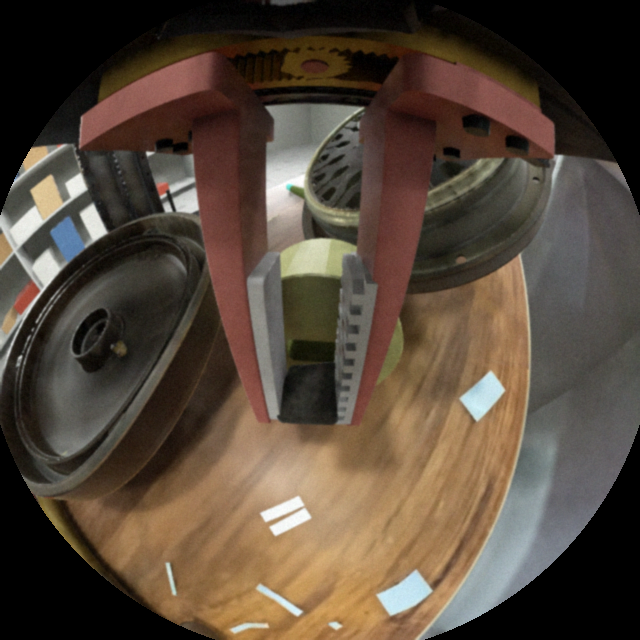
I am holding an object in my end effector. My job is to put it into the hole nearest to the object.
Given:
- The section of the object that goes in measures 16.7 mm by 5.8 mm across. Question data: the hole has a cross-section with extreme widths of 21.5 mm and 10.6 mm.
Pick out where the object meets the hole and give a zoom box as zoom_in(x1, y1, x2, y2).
zoom_in(230, 280, 370, 420)
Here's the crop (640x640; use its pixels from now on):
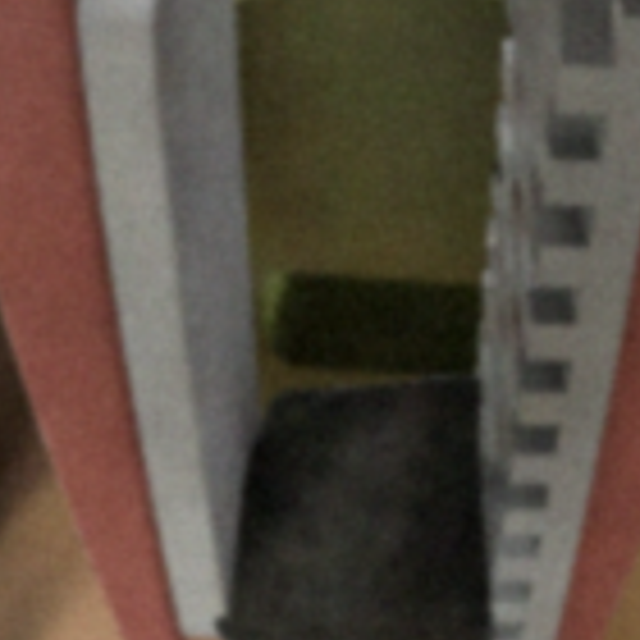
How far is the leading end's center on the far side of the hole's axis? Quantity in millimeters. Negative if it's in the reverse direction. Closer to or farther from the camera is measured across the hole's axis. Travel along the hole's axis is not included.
-1.6
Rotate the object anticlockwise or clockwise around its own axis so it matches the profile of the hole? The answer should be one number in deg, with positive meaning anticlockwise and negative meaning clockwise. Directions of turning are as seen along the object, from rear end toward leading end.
-8
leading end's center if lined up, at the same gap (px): [387, 410]
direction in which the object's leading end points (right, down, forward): [0.08, -0.53, 0.84]
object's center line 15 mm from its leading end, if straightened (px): [352, 575]
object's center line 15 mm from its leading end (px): [354, 562]
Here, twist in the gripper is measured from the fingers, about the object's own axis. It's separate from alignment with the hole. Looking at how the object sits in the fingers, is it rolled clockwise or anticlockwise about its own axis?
anticlockwise
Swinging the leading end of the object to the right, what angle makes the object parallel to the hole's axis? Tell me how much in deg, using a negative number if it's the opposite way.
0
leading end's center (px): [380, 395]
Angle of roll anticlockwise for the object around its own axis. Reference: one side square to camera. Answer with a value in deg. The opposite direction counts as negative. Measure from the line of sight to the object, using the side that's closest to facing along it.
+14
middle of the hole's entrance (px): [399, 329]
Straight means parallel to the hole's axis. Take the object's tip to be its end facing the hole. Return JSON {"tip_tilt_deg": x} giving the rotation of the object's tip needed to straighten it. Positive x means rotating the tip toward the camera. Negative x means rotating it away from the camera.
{"tip_tilt_deg": 6}
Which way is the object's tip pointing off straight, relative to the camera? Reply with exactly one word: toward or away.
away
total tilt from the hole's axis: 6°
